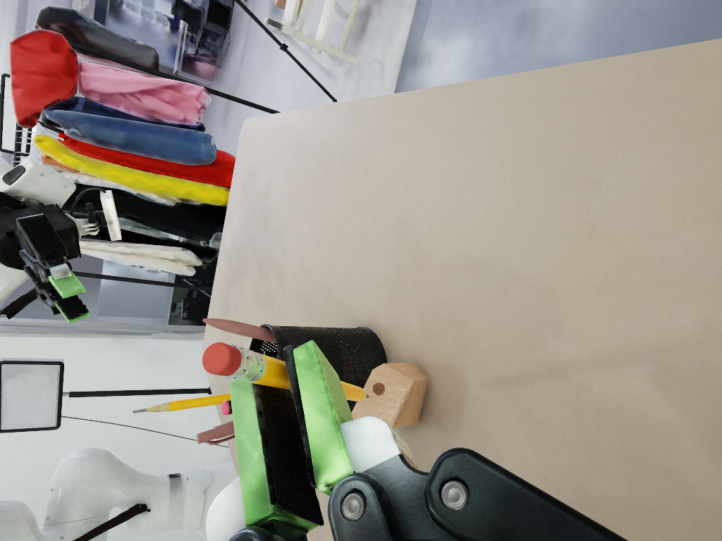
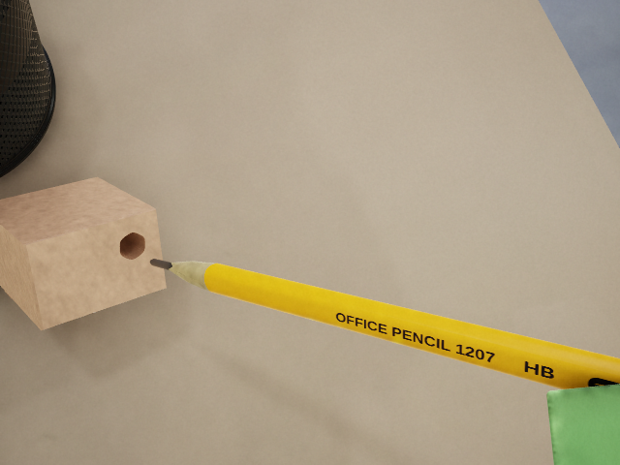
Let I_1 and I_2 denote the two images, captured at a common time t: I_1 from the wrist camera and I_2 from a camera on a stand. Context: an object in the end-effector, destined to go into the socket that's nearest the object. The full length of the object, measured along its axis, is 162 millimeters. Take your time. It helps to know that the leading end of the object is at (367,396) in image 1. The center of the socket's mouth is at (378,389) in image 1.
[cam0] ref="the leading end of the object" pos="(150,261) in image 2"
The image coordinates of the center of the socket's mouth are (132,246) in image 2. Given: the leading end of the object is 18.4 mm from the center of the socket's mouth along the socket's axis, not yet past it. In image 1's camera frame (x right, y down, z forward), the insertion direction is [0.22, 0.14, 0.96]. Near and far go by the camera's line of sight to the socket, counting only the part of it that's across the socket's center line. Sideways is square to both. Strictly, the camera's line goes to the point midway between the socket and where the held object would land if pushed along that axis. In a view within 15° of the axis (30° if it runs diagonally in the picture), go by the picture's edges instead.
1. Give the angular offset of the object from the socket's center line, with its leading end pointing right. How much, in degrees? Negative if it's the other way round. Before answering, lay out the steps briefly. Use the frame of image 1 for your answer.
Leading end at (367,396)
50 mm back along its center line: (347,391)
If it were straight, that would be at (345,415)
The difference has a component of 0.6 px right
At about 2.05 px/mm, that's 0.6 / 2.05 = 0.3 mm
Its tail end leans asin(0.3 / 50) = 0° that way
Answer: 0
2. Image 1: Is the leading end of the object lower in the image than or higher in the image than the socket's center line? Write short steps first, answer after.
Leading end at (367,396), socket at (378,389)
Gap along the axis ≈ 18.4 mm
Pushed straight in, it lands at (373,391)
Its miss has a component of 2.7 px down in the image
Scale that way ≈ 1.62 px/mm
Offset = 2.7 / 1.62 = 1.7 mm
Answer: lower
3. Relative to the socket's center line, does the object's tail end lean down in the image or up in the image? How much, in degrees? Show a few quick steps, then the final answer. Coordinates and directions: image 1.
Leading end at (367,396)
50 mm back along its center line: (347,391)
If it were straight, that would be at (345,415)
The difference has a component of 23.7 px up in the image
At about 2.2 px/mm, that's 23.7 / 2.2 = 10.8 mm
Its tail end leans asin(10.8 / 50) = 12° that way, so its leading end points down in the image
Answer: up, 12°
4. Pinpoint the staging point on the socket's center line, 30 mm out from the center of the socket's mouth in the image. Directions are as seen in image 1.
(369,397)
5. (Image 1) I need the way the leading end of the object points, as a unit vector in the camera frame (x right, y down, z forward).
[0.21, 0.35, 0.91]
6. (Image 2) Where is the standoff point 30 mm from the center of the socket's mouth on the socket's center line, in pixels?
(183,279)
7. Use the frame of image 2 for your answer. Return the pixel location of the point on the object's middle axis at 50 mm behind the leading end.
(288,296)
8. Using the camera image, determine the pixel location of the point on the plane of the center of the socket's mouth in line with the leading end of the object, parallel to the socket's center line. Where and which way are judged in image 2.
(121,241)
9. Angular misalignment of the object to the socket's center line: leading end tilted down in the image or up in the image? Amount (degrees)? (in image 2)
down, 12°
